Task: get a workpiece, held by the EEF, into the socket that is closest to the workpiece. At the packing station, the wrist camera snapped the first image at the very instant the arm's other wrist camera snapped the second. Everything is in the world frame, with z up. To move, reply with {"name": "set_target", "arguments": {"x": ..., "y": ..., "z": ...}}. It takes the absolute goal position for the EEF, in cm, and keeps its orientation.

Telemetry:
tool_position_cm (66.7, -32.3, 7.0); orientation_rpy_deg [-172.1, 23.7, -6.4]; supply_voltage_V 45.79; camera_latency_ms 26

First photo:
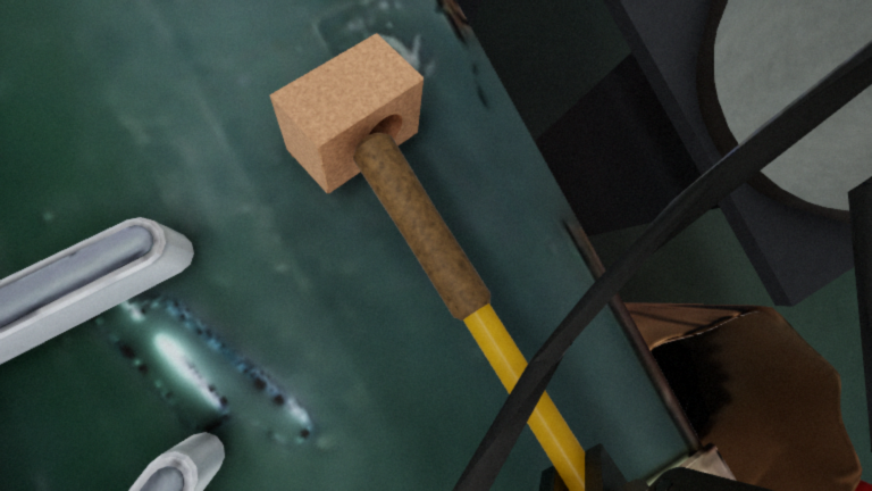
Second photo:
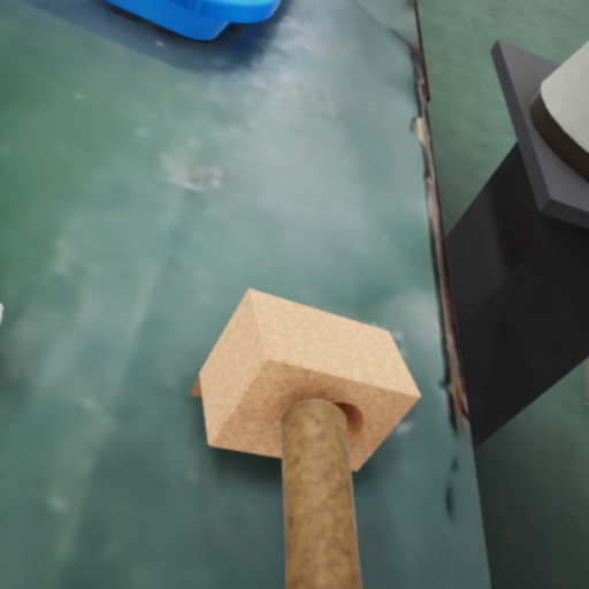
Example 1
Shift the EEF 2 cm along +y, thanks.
{"name": "set_target", "arguments": {"x": 66.7, "y": -30.3, "z": 7.0}}
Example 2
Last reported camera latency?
26 ms
